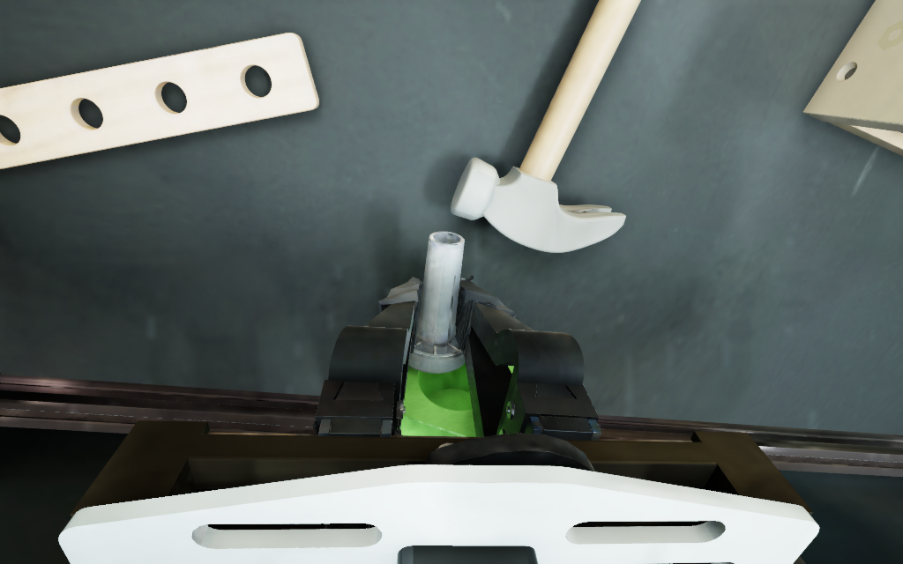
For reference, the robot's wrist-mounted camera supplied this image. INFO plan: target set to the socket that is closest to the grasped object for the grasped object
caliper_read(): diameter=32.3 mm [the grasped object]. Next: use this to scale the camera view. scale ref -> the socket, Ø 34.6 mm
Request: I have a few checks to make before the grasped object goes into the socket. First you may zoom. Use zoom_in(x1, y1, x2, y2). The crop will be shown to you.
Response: zoom_in(250, 170, 570, 490)
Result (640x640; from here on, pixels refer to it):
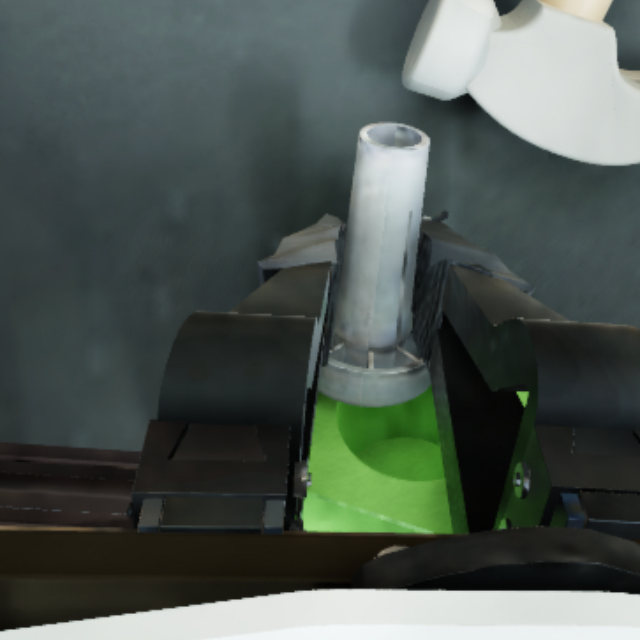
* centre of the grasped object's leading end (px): (366, 363)
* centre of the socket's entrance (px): (415, 412)
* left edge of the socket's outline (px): (336, 406)
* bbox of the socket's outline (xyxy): [336, 352, 494, 480]
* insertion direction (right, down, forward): [-0.05, 0.76, 0.65]
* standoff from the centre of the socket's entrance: 3.4 mm
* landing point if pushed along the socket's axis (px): (366, 373)
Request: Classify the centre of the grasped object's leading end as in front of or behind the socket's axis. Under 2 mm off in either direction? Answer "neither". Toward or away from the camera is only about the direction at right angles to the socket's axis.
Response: behind
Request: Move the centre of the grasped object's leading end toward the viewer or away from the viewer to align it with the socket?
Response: toward
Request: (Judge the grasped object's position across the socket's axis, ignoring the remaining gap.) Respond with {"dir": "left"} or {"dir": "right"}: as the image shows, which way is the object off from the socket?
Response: {"dir": "left"}
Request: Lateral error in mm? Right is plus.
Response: -11.5 mm
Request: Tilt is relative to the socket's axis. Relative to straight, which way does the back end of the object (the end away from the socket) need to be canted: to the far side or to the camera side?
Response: Camera side
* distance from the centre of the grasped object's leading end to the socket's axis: 15.3 mm
